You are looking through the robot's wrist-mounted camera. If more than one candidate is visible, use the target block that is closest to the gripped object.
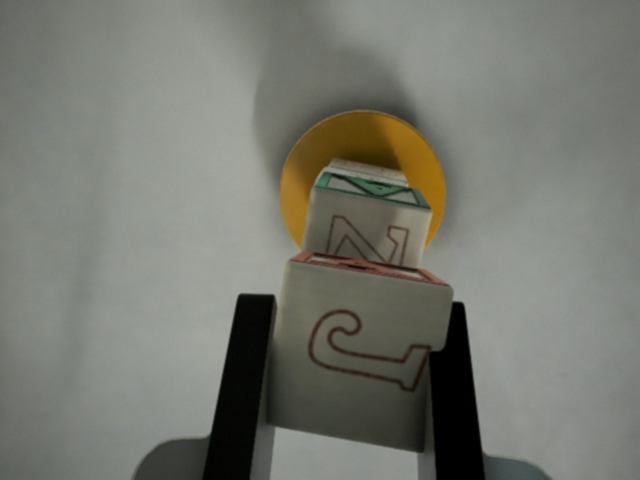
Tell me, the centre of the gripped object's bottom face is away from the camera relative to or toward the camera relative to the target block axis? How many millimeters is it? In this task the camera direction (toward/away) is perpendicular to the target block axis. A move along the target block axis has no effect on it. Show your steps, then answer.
Leading end at [354, 322], target block at [360, 256]
Gap along the axis ≈ 10.5 mm
Pushed straight on, it lands at [355, 305]
Its miss has a component of 48.9 px away from the camera
Scale that way ≈ 3.73 px/mm
Offset = 48.9 / 3.73 = 13.1 mm
Final answer: Away, 13.1 mm
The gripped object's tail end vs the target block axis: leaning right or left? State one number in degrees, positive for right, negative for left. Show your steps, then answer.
Leading end at [354, 322]
30 mm back along its center line: [355, 357]
If it were straight, that would be at [350, 393]
The difference has a component of 3.2 px right
At about 5.68 px/mm, that's 3.2 / 5.68 = 0.6 mm
Its tail end leans asin(0.6 / 30) = 1° that way, so its leading end points left
Final answer: +1
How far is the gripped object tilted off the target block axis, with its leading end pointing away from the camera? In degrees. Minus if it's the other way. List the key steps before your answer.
Leading end at [354, 322]
30 mm back along its center line: [355, 357]
If it were straight, that would be at [350, 393]
The difference has a component of 34.4 px toward the camera
At about 5.05 px/mm, that's 34.4 / 5.05 = 6.8 mm
Its tail end leans asin(6.8 / 30) = 13° that way, so its leading end points away from the camera
Final answer: +13
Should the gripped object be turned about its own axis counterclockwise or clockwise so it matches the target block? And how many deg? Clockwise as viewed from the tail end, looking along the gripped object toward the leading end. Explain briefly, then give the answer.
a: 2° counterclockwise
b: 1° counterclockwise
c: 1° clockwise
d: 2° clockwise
Across its leading end, its midline runs from [291, 312] to [418, 333]
Matched to the target block, that would run from [292, 309] to [418, 335]
So it's rolled about 2° counterclockwise
Final answer: d
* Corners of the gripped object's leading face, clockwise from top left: [301, 249], [429, 269], [408, 396], [282, 374]
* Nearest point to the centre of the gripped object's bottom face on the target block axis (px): [359, 270]
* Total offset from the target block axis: 13.1 mm
